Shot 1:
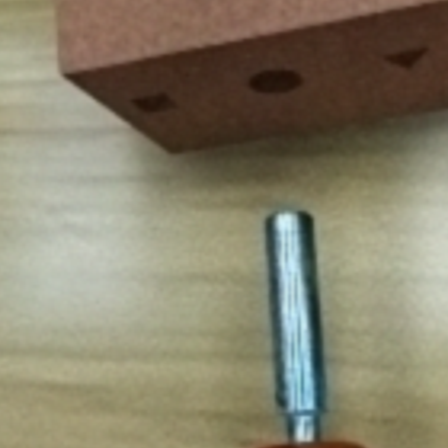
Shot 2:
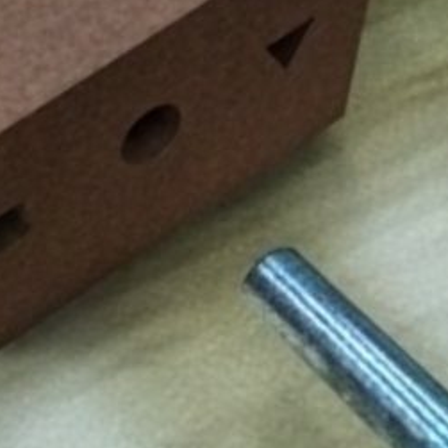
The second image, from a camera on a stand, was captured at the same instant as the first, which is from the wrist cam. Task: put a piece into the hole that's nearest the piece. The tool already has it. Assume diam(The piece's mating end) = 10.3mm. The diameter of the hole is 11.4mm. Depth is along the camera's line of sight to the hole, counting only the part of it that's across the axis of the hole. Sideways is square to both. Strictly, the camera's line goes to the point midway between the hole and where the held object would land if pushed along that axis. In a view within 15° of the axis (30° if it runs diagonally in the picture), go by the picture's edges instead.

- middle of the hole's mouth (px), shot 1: (275, 82)
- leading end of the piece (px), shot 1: (288, 218)
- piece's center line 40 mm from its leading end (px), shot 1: (302, 411)
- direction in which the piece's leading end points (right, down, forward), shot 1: [-0.08, -0.98, 0.19]
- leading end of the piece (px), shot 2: (266, 273)
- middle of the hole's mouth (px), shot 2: (151, 135)
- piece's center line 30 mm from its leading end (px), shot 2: (420, 421)
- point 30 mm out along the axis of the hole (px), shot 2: (278, 269)
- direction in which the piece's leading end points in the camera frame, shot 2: [-0.57, -0.68, 0.47]
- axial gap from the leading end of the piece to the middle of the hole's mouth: 28.2 mm
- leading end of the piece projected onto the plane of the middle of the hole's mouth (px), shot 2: (150, 148)
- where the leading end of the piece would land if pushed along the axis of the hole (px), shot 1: (278, 88)
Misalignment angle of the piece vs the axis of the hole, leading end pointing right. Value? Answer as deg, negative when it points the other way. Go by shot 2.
-3
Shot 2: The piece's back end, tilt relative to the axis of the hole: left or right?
right
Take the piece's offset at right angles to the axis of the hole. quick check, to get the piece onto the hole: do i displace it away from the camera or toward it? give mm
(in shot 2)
toward the camera, 2.7 mm
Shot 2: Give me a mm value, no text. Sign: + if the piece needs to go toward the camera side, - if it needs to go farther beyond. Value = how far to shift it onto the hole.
2.7
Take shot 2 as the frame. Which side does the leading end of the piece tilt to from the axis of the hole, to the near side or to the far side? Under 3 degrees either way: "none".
far side
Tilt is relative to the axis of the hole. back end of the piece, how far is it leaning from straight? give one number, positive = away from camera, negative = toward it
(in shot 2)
-4°
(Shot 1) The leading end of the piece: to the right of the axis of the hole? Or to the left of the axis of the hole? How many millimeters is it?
right, 0.4 mm
